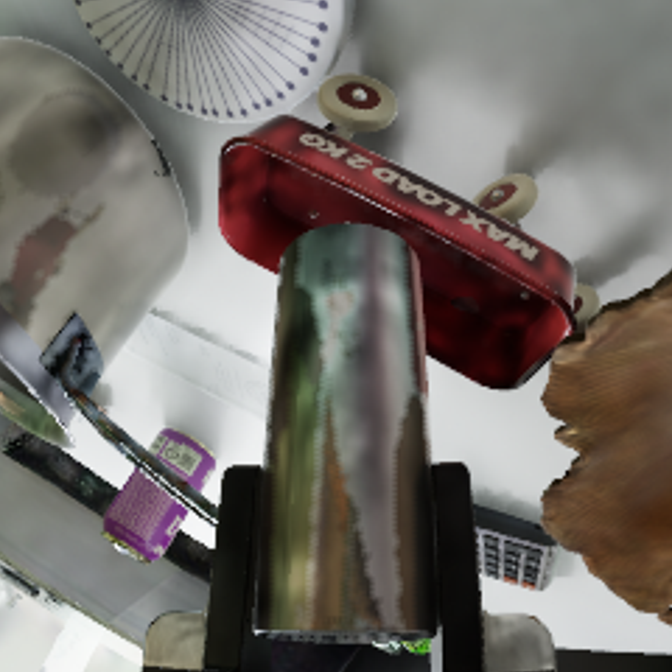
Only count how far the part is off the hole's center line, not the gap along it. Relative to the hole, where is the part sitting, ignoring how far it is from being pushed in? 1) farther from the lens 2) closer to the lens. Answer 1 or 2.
2

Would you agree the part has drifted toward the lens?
Yes

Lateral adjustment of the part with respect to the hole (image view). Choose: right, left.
Right

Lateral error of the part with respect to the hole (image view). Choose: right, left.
Left

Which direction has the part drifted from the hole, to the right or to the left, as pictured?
It has drifted to the left.

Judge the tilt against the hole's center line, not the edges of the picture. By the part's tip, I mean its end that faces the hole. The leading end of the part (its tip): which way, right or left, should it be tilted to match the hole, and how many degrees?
Right, 24.8°

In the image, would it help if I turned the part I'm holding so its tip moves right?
Yes
